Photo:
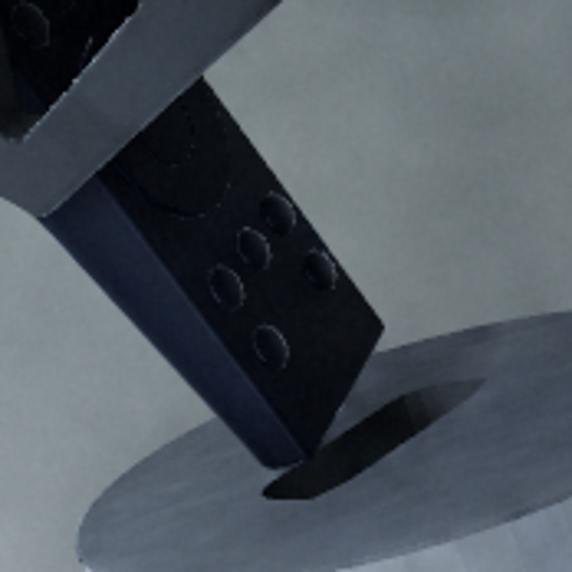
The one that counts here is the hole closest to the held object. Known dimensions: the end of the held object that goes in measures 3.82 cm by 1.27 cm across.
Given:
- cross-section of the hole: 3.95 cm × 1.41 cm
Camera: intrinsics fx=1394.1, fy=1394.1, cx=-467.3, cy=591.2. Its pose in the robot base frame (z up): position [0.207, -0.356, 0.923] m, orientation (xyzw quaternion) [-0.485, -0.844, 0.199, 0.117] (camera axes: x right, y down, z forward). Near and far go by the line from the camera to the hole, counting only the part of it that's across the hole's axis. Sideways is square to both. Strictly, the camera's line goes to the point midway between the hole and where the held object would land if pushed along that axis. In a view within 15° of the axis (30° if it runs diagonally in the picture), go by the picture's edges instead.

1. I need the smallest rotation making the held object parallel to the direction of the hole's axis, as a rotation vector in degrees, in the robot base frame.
[-10, -2, -10]

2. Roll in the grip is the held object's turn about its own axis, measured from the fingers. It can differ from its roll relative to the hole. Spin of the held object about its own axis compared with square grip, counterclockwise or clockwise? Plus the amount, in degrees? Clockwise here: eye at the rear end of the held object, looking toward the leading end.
counterclockwise, 19°

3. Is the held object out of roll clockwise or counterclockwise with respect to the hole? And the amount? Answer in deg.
counterclockwise, 18°

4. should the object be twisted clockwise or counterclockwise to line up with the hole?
clockwise

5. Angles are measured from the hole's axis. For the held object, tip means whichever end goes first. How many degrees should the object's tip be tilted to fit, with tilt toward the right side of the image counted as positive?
-14°

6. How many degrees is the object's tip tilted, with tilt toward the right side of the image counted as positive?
14°

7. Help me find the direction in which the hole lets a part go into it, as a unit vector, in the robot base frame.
[0.37, 0.74, -0.57]

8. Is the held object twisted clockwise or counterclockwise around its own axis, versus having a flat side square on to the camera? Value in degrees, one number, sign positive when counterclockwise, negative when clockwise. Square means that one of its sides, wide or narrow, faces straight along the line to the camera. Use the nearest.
-30

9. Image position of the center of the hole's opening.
(370, 439)

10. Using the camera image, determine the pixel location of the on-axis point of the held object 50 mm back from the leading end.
(129, 147)

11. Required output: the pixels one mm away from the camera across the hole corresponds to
2.1

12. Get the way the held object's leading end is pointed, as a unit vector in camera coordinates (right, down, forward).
[0.65, 0.75, 0.11]

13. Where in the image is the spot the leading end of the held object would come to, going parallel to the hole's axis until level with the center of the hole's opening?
(342, 449)

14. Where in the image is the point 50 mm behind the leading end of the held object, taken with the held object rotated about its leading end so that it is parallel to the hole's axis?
(211, 96)
